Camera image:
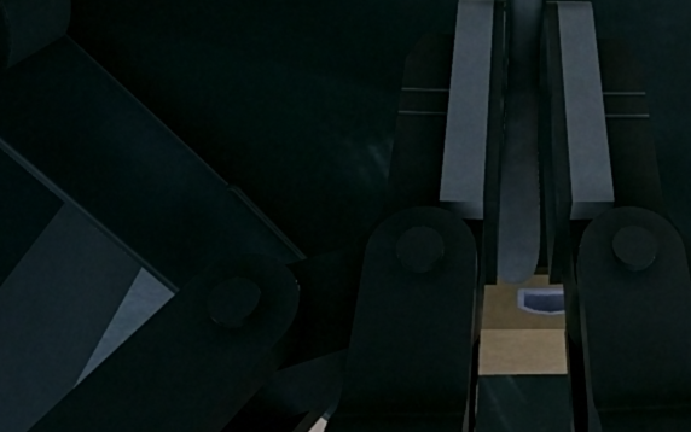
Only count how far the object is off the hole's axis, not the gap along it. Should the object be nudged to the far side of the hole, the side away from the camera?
Yes
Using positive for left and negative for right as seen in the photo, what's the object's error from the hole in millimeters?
+10 mm
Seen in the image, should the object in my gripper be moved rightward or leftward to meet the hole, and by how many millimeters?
Rightward, 10 mm
